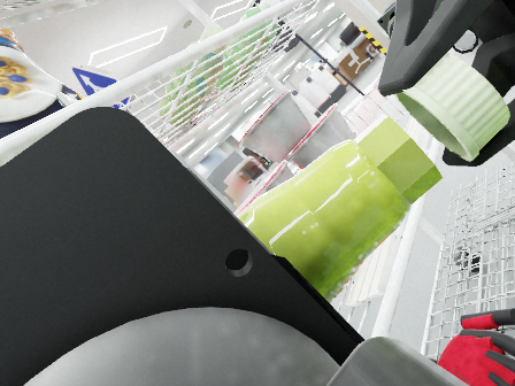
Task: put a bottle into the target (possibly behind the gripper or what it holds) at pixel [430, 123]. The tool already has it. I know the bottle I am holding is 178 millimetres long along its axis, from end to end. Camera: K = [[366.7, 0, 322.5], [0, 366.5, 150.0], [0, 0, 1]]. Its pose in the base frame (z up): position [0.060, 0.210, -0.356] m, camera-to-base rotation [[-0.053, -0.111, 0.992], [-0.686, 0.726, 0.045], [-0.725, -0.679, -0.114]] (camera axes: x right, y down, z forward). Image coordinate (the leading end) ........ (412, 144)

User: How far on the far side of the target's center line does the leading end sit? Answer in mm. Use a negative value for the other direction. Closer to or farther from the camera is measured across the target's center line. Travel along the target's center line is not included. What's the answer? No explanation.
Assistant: 1
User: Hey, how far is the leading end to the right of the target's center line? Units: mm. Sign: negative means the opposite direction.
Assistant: 0
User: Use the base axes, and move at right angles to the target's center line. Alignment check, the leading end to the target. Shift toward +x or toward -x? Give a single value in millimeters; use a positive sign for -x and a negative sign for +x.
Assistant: 1
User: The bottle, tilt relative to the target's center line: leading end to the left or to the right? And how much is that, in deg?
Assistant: 4° right
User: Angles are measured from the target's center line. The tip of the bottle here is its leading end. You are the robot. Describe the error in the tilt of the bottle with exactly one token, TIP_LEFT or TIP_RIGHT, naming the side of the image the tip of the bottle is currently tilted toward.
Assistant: TIP_RIGHT
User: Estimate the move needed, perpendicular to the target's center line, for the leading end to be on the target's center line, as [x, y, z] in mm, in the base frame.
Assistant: [-1.0, 0.0, 0.7]
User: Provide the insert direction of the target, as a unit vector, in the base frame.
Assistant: [-0.04, -1.00, 0.00]
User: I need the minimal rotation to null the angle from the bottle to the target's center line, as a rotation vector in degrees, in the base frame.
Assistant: [-4, 0, 1]
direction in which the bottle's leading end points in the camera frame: [0.74, -0.67, -0.10]
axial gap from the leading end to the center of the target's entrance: 8 mm
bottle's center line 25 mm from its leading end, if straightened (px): (355, 202)
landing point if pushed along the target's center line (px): (431, 125)
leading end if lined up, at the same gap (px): (411, 143)
